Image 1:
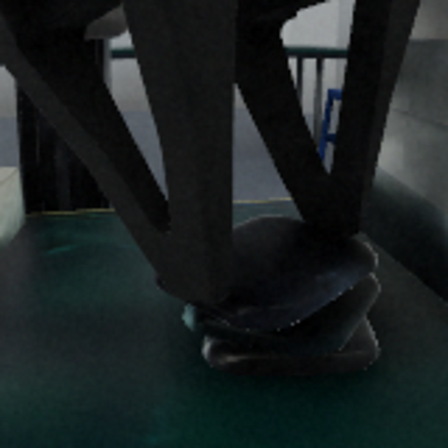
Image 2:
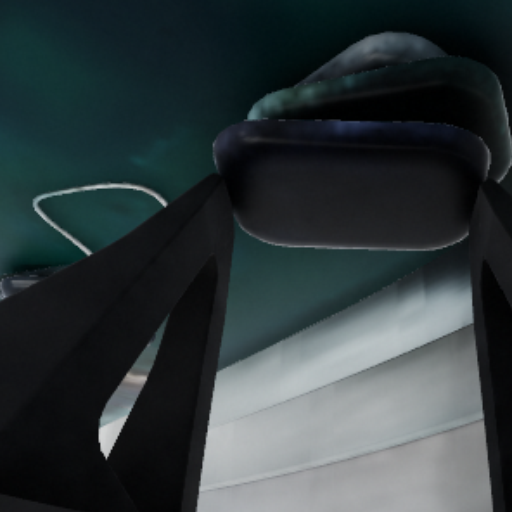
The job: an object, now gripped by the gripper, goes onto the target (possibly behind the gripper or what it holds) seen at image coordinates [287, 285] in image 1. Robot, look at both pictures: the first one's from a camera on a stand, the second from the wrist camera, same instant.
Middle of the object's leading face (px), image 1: [268, 268]
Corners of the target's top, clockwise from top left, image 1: [175, 307], [259, 246], [381, 266], [327, 341]
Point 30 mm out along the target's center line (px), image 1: [290, 161]
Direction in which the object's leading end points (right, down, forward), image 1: [-0.04, 0.92, 0.38]
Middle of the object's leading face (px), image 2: [352, 187]
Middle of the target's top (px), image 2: [385, 160]
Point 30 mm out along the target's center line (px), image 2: [392, 310]
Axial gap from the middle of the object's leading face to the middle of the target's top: 6 mm
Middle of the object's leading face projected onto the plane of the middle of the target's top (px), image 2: [352, 159]
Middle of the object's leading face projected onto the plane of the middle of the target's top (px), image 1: [268, 293]
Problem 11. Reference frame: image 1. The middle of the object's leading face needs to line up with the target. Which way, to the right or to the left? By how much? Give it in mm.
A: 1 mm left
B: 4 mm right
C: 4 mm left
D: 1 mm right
B
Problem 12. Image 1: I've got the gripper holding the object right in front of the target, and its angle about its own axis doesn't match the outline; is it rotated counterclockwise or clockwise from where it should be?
It's rotated 15.0° clockwise from where it should be.
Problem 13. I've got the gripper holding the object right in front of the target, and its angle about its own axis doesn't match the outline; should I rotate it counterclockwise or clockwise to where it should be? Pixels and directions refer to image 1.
Rotate it 15.0° counterclockwise.
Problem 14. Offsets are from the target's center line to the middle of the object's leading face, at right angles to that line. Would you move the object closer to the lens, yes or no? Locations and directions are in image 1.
No
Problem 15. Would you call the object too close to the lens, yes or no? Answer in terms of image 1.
Yes
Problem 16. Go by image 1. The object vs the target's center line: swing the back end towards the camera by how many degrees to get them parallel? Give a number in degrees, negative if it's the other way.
-4.4
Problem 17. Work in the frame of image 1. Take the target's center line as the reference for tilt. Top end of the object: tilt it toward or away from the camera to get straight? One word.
away
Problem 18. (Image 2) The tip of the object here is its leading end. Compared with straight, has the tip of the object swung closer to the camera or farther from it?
closer
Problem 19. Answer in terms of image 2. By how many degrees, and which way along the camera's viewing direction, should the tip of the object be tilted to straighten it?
2.9° away from the camera
